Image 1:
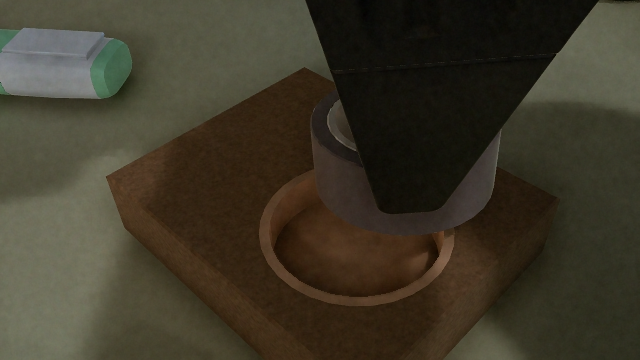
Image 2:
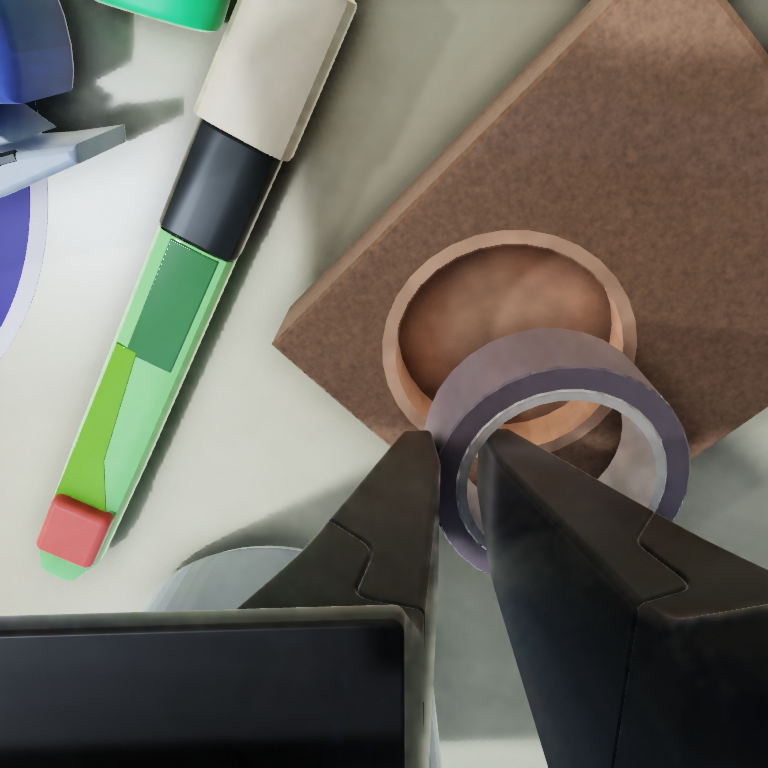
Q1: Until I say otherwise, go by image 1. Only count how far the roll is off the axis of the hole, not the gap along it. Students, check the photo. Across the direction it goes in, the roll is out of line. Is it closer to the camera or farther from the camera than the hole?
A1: Farther
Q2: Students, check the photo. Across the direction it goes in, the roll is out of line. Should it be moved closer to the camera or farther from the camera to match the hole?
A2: Closer
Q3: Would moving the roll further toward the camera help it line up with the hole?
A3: Yes
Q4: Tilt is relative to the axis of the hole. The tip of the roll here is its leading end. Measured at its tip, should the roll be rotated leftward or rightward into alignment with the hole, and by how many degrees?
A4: Leftward, 3°
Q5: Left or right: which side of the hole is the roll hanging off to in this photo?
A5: right
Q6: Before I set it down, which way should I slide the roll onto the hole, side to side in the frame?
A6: Left
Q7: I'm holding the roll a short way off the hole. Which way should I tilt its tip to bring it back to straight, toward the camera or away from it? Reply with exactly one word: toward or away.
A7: away
